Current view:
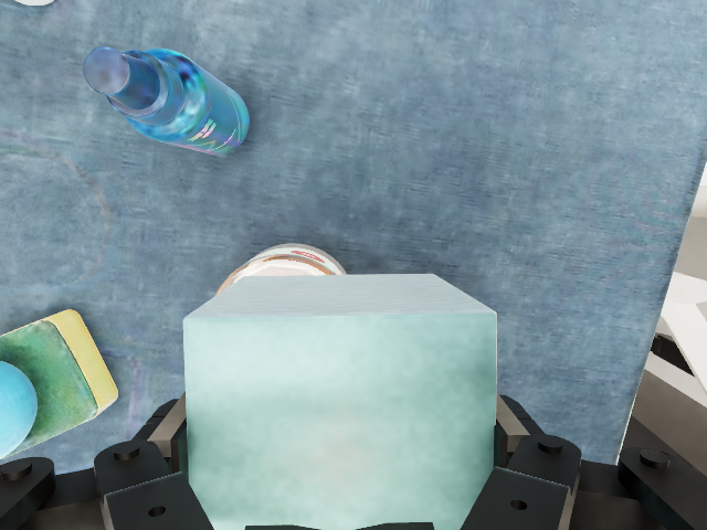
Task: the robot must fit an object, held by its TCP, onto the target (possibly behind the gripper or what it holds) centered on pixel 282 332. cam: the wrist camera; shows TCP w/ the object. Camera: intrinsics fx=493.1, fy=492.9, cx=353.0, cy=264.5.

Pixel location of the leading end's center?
(339, 370)
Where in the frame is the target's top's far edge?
(267, 403)
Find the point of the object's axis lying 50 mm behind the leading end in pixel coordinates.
(339, 426)
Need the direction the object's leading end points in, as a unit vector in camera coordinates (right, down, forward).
[-0.03, -0.09, 1.00]
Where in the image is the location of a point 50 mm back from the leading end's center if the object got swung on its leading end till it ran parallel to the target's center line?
(337, 440)
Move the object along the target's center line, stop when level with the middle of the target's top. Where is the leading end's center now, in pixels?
(340, 309)
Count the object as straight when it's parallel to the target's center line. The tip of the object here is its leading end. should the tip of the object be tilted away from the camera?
no
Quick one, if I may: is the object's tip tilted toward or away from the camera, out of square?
Away
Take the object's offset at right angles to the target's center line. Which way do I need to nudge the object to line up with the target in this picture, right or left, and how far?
Left, 28.1 mm
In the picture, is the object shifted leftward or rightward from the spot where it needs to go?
It's shifted rightward.
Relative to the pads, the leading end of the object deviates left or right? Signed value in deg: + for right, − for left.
0
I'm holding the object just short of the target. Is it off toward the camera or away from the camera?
It's off toward the camera.
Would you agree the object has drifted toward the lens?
Yes
